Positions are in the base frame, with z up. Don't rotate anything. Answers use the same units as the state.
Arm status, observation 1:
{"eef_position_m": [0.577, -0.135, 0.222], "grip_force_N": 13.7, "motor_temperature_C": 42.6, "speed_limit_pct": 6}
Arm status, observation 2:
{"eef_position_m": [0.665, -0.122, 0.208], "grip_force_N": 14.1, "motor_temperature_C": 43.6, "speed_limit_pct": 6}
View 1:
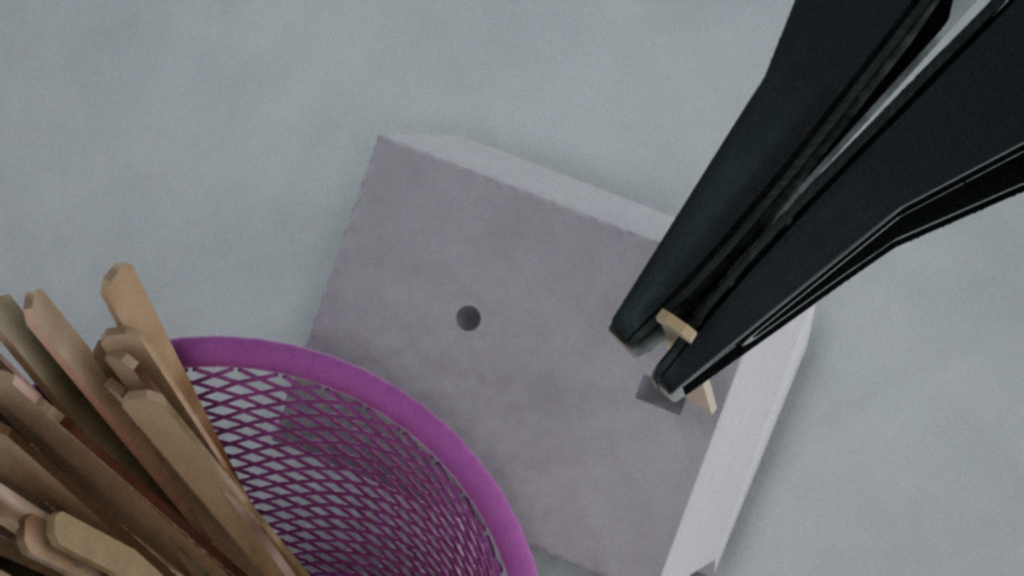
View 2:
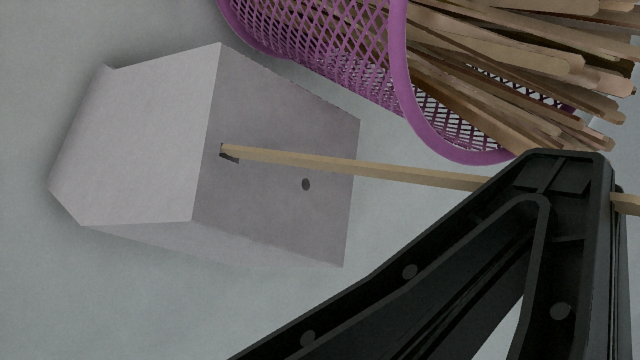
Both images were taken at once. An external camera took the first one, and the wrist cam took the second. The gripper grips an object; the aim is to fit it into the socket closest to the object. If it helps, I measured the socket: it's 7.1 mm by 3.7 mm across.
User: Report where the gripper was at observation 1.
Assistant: [0.577, -0.135, 0.222]
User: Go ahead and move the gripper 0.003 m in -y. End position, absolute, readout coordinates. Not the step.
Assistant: [0.665, -0.125, 0.208]
